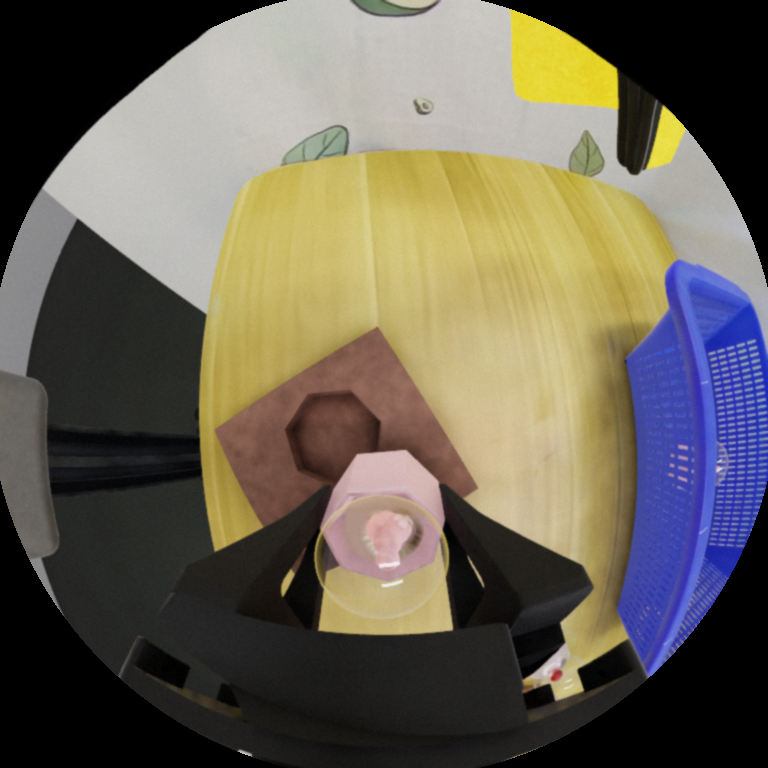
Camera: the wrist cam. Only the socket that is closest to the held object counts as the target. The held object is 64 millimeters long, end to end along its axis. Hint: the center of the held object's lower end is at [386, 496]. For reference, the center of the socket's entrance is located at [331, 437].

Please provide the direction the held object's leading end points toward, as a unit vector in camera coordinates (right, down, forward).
[0.02, -0.07, 1.00]
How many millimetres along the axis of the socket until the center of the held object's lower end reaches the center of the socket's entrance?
Unclear when looking along the axis: roughly 5 to 21 mm. A side view would help.
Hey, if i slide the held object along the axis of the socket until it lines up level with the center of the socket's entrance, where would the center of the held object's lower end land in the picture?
[387, 489]
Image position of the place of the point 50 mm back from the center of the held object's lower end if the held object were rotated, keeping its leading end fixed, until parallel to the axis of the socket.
[383, 535]
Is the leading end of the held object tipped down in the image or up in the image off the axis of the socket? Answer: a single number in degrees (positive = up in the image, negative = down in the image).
+14
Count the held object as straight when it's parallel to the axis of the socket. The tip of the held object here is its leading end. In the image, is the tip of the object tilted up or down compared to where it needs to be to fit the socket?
up
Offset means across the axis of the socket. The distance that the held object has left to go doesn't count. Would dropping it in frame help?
No
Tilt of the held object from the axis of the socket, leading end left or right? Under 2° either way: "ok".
ok
